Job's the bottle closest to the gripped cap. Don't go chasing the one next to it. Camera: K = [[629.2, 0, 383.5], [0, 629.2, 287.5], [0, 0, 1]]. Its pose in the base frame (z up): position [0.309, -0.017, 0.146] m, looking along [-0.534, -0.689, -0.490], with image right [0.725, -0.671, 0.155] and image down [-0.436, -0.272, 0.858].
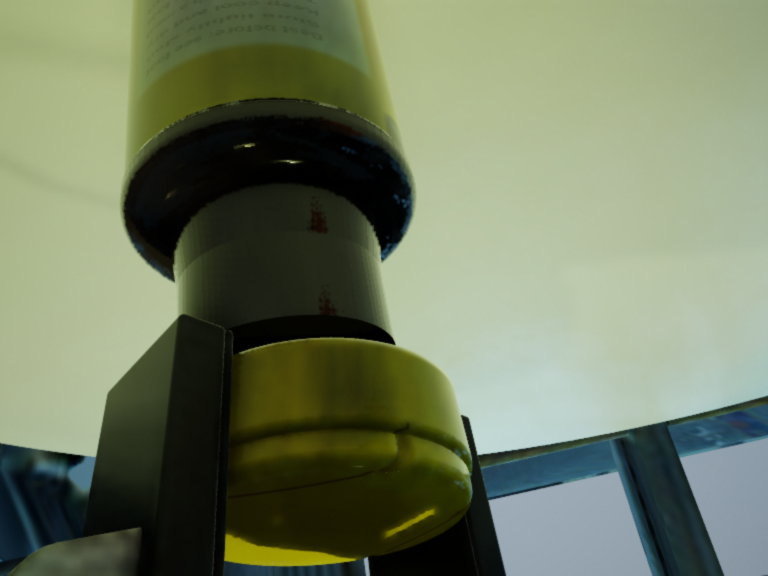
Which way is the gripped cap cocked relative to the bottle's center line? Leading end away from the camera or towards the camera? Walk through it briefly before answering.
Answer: If it were straight, the gripped cap would be seen about 71° from end-on
It's seen about 63° from end-on
Its back end leans 71 - 63 = 8° towards the camera, so its leading end points away from the camera
Final answer: Away
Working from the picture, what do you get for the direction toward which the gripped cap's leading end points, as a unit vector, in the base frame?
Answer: [-0.06, -0.14, -0.99]
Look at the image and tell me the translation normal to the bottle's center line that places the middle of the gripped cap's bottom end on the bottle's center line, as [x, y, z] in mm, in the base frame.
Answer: [-3.0, 2.0, 0.0]
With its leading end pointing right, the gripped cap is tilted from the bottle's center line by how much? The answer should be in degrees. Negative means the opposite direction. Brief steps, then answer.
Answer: Leading end at [319, 414]
10 mm back along its center line: [322, 480]
If it were straight, that would be at [326, 483]
The difference has a component of 4.3 px left
At about 7.34 px/mm, that's 4.3 / 7.34 = 0.6 mm
Its back end leans asin(0.6 / 10) = 3° that way, so its leading end points right
Final answer: 3
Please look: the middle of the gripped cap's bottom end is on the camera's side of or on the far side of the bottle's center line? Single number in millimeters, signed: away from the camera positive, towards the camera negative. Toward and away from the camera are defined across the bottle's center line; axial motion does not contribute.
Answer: -0.8
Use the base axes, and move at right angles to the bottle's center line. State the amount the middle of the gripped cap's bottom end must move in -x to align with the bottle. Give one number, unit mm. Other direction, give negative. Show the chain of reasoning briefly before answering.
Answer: Move right ≈ -3.5 mm, along [0.68, -0.73, 0.00]
Move away from the camera ≈ 0.8 mm, along [-0.73, -0.68, 0.00]
x: -3.5 × 0.68 + 0.8 × -0.73 = -3.0 mm
Final answer: 3.0
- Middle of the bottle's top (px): [290, 367]
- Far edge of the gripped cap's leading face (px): [321, 468]
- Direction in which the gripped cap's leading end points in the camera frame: [-0.11, -0.78, 0.61]
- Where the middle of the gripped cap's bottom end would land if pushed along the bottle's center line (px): [313, 362]
